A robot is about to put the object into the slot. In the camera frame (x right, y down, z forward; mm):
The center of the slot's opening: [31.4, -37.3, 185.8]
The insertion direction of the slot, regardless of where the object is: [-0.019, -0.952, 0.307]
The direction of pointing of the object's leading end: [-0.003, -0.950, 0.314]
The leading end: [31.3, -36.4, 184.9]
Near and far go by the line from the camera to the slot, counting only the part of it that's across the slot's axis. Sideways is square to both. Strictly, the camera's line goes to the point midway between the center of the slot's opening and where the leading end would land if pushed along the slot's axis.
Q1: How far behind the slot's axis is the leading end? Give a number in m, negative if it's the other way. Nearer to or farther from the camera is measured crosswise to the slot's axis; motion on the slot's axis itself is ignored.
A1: -0.0006
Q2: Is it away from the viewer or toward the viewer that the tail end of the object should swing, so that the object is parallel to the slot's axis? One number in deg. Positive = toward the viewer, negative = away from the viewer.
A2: -1
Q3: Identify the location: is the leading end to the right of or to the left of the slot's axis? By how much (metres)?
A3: 0.0000 m
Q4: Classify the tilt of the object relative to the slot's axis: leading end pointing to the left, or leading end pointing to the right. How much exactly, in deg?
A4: right, 1°
